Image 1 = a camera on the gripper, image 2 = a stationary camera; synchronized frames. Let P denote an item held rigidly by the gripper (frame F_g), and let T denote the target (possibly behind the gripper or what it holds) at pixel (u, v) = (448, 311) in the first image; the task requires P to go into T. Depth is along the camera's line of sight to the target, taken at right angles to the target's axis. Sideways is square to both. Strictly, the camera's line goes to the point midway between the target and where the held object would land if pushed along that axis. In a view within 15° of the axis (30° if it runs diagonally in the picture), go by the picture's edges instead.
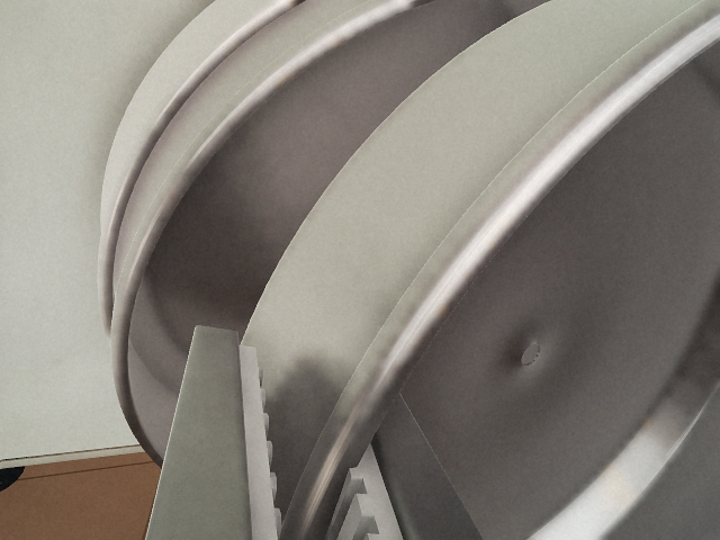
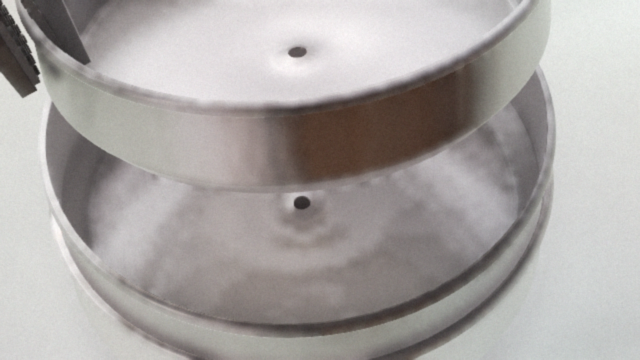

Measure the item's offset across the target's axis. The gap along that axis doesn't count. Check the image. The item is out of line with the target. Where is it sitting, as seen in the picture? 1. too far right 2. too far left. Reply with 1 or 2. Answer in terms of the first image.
1
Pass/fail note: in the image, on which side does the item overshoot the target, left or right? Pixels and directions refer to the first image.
Right
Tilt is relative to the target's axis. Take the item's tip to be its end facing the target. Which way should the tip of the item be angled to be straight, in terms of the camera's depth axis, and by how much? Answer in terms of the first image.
Toward the camera, 5°
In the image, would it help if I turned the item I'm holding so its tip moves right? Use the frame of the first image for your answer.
Yes
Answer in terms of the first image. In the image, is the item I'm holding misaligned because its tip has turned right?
No
